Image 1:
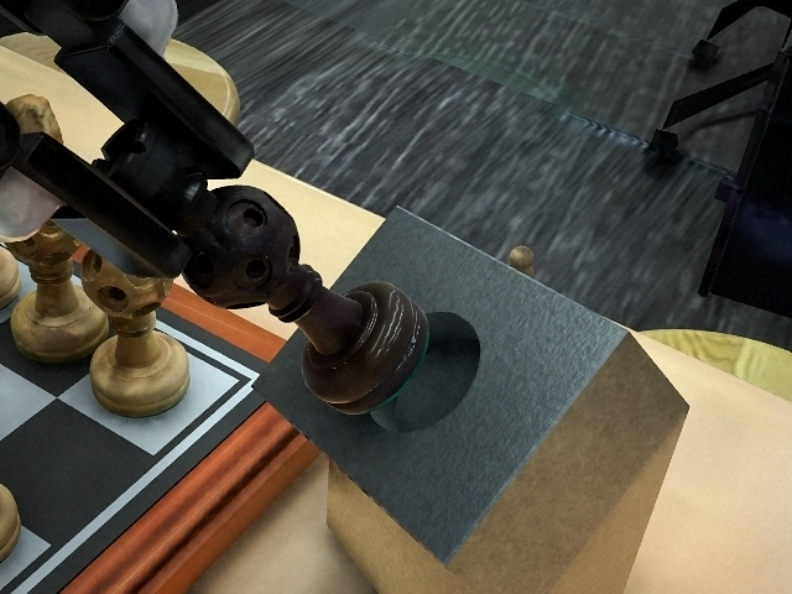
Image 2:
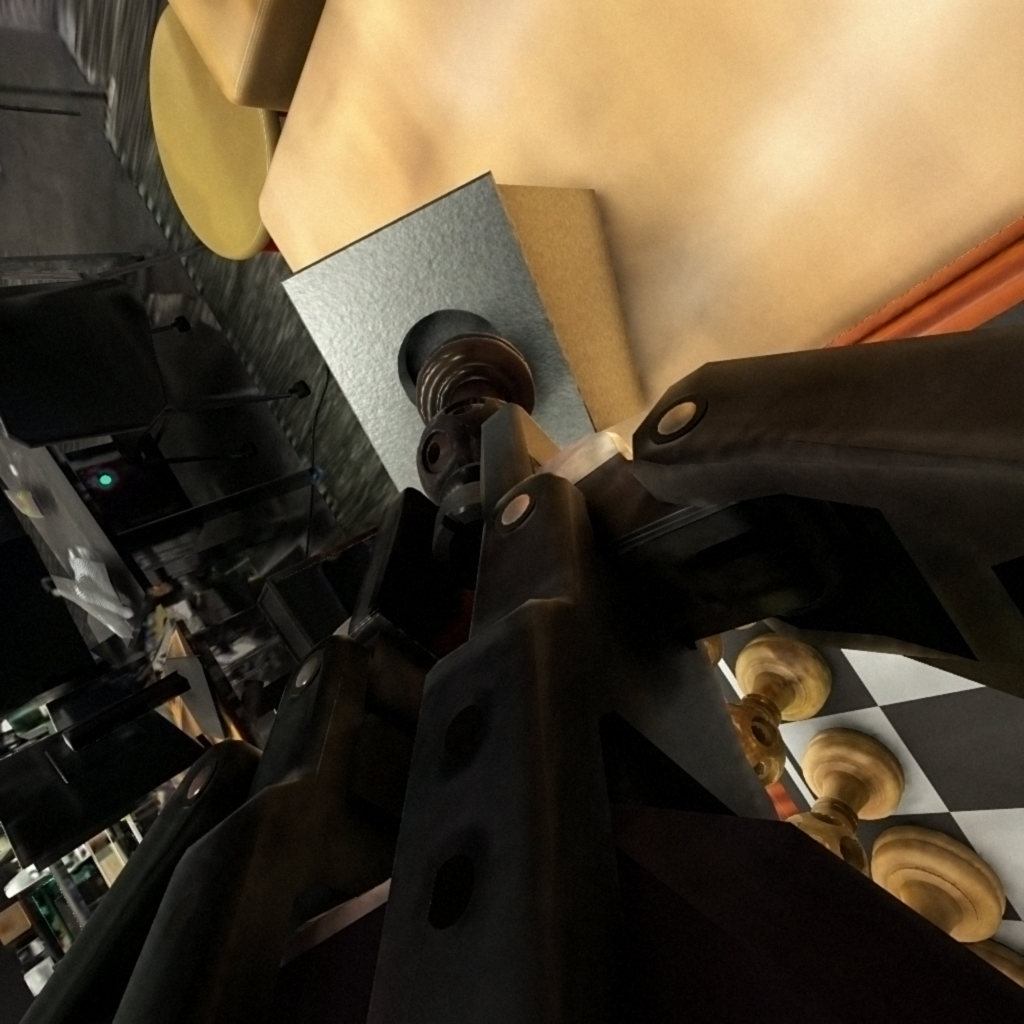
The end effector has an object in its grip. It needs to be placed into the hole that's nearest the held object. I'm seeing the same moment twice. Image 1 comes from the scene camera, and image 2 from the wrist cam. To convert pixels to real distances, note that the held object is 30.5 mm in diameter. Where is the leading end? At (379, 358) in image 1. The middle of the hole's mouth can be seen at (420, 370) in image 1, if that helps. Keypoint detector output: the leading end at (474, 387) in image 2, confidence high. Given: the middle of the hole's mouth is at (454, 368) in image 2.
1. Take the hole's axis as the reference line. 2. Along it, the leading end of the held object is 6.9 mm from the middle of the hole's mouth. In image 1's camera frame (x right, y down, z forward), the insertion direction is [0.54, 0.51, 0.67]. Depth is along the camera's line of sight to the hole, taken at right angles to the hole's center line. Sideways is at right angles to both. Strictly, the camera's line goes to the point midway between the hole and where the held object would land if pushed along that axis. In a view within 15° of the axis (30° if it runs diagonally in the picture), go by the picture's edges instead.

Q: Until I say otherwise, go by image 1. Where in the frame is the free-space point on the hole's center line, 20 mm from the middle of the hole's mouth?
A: (372, 327)

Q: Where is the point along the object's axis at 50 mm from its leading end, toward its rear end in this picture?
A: (222, 235)

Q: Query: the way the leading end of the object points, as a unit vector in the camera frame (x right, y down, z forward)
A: [0.63, 0.54, 0.56]

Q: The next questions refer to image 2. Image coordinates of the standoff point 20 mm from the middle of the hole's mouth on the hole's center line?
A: (447, 383)

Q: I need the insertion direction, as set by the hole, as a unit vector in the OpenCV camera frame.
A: [0.00, -0.41, 0.91]

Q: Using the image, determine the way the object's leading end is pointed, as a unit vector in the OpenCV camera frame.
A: [-0.08, -0.51, 0.86]

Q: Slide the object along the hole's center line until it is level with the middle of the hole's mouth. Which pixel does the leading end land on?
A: (476, 382)

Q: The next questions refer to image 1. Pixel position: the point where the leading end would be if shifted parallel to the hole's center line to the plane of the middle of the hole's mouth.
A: (396, 372)

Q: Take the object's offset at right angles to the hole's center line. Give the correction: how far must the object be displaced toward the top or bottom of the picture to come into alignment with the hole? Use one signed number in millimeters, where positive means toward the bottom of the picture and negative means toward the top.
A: -4.1 mm

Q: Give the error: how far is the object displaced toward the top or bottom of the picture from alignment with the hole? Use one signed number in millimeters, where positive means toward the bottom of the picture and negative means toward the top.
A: +4.1 mm

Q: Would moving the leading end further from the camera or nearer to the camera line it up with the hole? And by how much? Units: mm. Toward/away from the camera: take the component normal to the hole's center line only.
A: Nearer, 5.6 mm

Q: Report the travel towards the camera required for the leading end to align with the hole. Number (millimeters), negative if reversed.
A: +5.6

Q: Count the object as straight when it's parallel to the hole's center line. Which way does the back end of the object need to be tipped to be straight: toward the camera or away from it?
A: The back end needs to be tipped toward the camera.

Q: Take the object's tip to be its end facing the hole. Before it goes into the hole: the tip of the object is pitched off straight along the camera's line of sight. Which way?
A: Toward the lens

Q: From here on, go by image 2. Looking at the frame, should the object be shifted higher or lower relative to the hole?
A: Higher

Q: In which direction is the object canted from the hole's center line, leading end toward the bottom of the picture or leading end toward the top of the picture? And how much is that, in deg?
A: Up, 7°

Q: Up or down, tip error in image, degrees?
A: Up 7°
